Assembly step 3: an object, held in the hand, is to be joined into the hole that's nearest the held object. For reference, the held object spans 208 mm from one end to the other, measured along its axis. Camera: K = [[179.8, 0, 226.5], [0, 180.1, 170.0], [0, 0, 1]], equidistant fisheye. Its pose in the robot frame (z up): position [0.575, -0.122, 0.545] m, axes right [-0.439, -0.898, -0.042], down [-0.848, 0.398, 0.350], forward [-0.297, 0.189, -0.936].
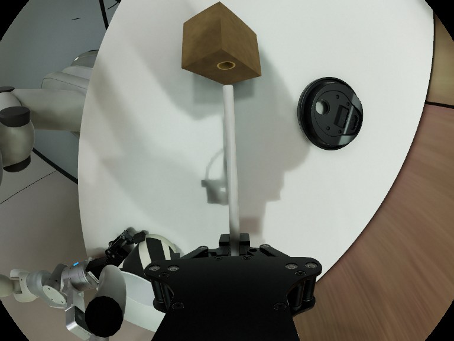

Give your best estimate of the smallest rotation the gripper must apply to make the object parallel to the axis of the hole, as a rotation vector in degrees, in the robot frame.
[0, 0, 0]
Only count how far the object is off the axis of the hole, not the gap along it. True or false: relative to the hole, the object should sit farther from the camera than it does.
False
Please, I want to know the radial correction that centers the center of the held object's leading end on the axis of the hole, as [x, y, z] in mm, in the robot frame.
[0.9, -0.1, 3.4]
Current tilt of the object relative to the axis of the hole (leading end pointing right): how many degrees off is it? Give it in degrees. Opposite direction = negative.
0
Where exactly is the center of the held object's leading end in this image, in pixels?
(227, 86)
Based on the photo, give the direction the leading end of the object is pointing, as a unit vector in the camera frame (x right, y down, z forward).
[-0.05, -0.99, -0.10]
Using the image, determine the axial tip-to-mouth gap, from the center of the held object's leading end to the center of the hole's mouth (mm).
16.7 mm
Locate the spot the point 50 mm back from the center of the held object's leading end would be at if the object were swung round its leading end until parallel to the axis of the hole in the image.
(231, 151)
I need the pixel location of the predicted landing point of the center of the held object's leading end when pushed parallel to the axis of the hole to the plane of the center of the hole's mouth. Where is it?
(226, 67)
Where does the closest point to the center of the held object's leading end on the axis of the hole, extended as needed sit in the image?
(227, 85)
